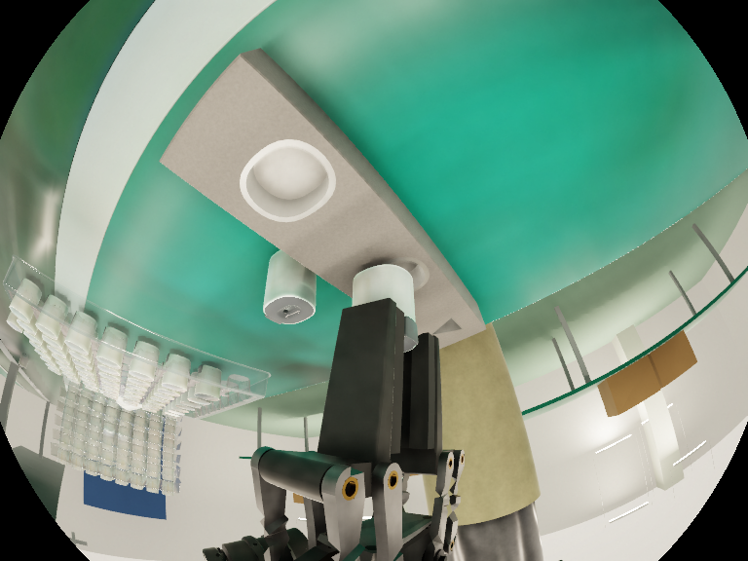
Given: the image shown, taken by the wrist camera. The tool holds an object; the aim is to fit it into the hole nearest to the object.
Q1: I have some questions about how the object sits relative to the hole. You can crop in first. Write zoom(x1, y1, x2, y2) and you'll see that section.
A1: zoom(310, 180, 460, 330)
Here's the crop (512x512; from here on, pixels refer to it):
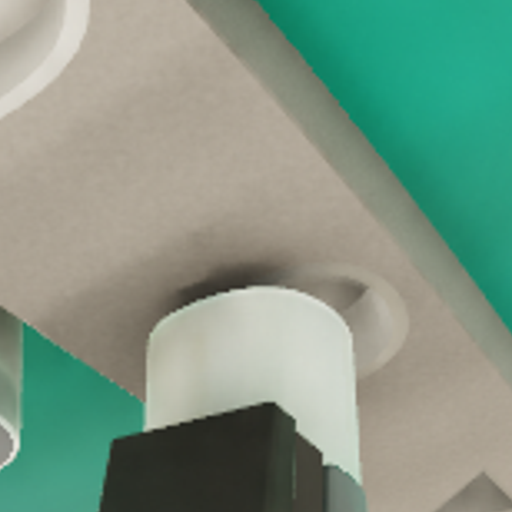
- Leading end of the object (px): (250, 346)
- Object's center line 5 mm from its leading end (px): (250, 374)
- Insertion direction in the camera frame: [-0.12, -0.78, 0.62]
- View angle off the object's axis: 57°
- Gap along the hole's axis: 4 mm
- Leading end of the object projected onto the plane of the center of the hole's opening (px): (246, 323)
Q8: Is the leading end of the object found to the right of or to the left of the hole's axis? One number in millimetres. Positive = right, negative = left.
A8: -7
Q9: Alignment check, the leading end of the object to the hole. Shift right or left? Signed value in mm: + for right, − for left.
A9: 7
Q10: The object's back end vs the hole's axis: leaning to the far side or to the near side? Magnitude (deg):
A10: Far side, 4°
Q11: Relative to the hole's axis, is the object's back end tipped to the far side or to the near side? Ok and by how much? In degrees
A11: Far side, 4°
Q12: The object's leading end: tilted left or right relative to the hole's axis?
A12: Right
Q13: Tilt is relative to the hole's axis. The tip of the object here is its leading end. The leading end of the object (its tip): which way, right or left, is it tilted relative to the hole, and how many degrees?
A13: Right, 8°
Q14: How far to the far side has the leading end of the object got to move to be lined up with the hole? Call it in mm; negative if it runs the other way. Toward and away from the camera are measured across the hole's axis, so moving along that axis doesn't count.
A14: 7
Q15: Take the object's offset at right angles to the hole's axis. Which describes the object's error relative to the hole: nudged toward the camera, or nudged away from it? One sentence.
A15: It's nudged toward the camera.
